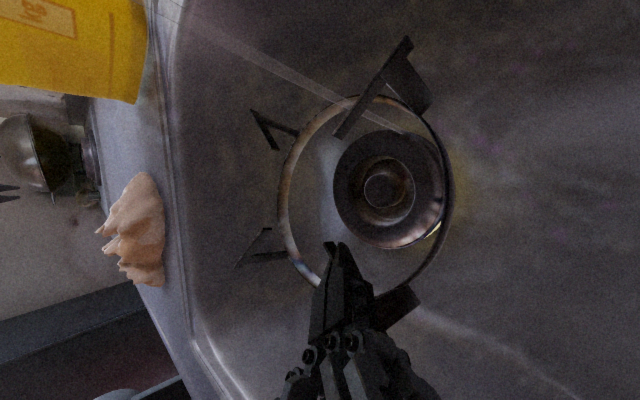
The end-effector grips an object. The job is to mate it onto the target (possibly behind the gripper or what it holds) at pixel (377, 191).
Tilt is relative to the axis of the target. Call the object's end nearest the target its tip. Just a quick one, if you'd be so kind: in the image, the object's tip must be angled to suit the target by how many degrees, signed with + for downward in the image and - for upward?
-12°

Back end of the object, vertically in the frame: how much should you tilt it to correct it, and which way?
12°, down

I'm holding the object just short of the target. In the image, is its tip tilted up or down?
Down
